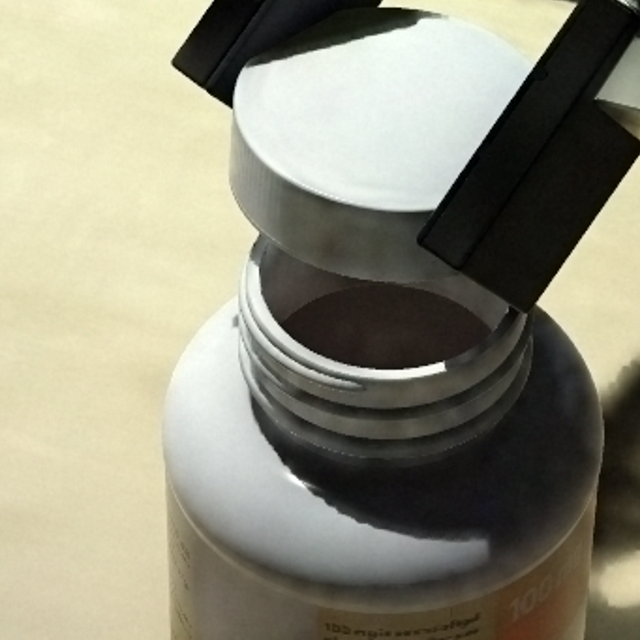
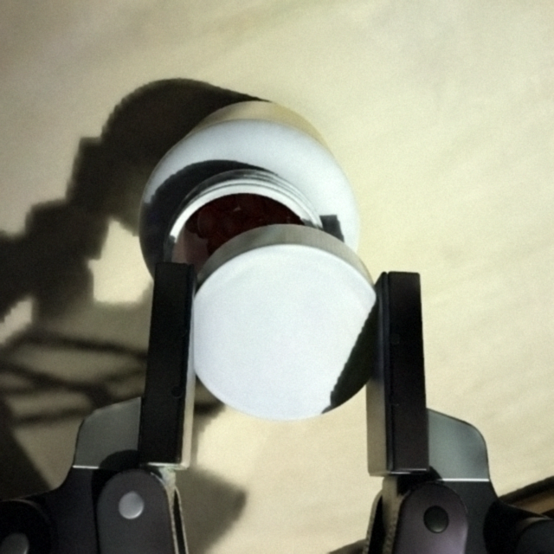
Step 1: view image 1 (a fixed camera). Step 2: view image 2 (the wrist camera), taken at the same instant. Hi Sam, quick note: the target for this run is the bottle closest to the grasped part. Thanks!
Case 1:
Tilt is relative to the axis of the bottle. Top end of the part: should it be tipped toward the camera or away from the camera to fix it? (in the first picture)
toward
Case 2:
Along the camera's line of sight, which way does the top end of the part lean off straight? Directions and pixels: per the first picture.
Away from the camera
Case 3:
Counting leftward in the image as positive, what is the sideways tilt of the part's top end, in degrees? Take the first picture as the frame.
-2.6°
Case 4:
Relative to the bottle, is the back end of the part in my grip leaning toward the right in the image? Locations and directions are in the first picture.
Yes
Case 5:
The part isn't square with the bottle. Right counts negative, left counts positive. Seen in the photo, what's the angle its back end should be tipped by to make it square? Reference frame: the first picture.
2.6°
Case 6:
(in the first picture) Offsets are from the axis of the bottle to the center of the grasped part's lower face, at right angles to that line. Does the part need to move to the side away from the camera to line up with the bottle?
No
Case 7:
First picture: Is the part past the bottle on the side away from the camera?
Yes
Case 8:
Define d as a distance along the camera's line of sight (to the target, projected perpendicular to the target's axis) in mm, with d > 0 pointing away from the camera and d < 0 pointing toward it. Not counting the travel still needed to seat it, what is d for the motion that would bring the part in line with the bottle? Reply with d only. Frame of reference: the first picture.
-13
